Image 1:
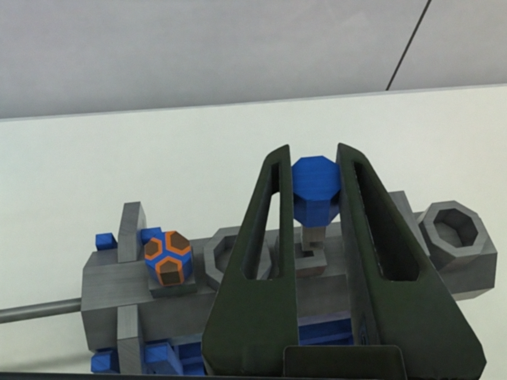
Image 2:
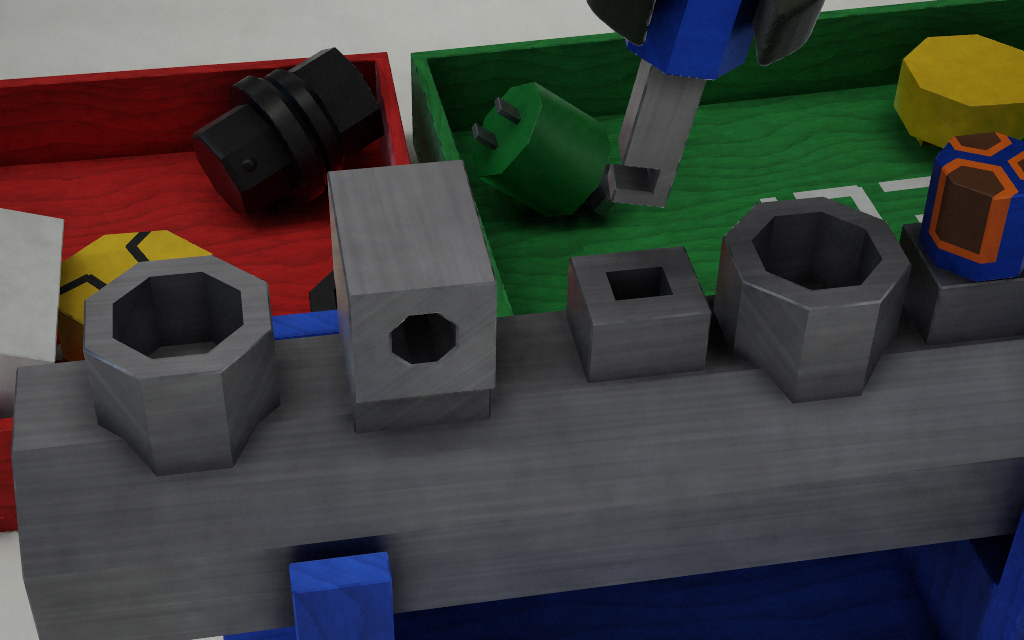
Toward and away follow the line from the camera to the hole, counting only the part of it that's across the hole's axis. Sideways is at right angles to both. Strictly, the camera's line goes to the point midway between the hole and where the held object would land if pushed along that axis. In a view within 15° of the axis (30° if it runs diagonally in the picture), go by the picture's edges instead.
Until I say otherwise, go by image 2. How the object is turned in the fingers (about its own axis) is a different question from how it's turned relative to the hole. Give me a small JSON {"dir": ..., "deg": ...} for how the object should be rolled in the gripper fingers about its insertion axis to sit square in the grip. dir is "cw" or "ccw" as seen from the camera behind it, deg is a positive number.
{"dir": "cw", "deg": 4}
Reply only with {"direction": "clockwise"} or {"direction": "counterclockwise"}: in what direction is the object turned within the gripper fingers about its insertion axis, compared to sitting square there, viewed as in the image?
{"direction": "counterclockwise"}
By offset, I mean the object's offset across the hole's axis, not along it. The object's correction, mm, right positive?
2 mm
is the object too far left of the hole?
yes
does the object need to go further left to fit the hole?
no
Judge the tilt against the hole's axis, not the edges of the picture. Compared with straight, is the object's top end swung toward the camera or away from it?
The top end is swung toward the camera.
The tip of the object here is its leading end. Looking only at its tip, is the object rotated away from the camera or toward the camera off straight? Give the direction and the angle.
Away from the camera, 3°
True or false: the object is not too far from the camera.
False
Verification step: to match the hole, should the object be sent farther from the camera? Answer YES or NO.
NO
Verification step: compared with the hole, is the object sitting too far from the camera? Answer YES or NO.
YES
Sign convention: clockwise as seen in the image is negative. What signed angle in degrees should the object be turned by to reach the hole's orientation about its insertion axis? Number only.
7
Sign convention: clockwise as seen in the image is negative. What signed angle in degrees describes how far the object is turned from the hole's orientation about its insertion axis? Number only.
-7
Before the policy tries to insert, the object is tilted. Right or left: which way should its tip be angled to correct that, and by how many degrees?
Right, 10 degrees
